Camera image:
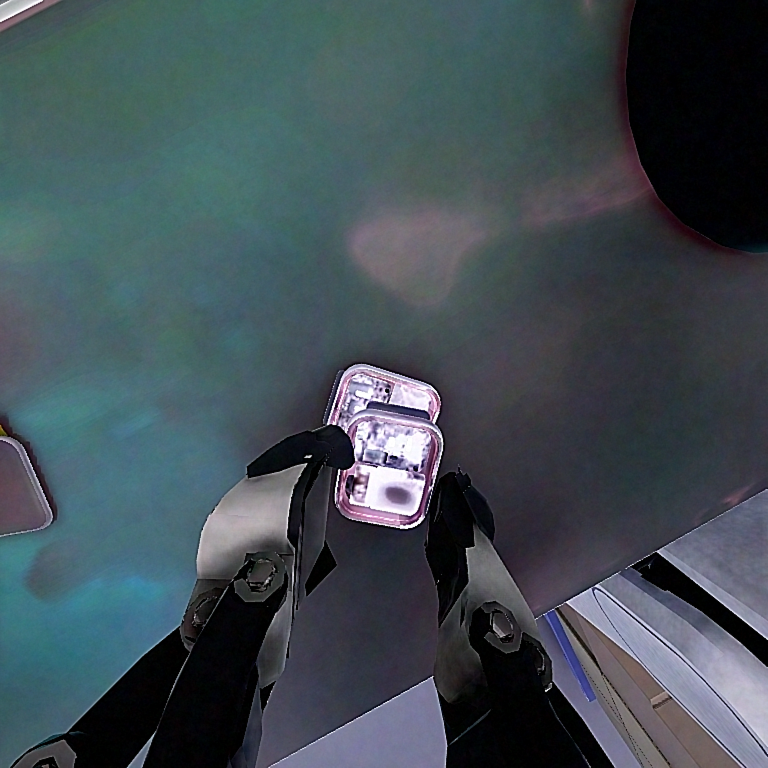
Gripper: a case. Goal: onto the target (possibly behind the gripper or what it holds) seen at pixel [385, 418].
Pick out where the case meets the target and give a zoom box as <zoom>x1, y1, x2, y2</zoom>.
<zoom>260, 310, 540, 590</zoom>
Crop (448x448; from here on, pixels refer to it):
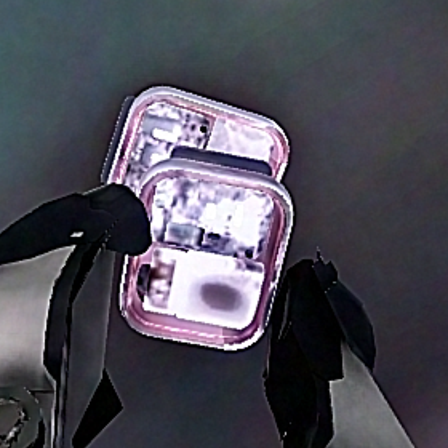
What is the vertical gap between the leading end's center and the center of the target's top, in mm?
4
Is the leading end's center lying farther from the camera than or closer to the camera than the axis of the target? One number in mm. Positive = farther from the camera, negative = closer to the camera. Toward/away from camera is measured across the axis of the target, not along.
16
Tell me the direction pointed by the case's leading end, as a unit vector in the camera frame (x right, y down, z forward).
[0.02, -0.21, 0.98]
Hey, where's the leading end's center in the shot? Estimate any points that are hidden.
(204, 239)
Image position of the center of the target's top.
(200, 174)
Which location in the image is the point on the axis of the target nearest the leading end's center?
(202, 179)
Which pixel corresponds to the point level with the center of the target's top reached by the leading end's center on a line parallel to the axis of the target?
(202, 232)
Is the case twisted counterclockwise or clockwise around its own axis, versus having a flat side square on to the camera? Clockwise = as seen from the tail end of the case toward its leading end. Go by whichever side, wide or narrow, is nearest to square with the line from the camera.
Clockwise
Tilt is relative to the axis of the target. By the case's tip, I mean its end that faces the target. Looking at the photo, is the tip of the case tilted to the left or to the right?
To the right.
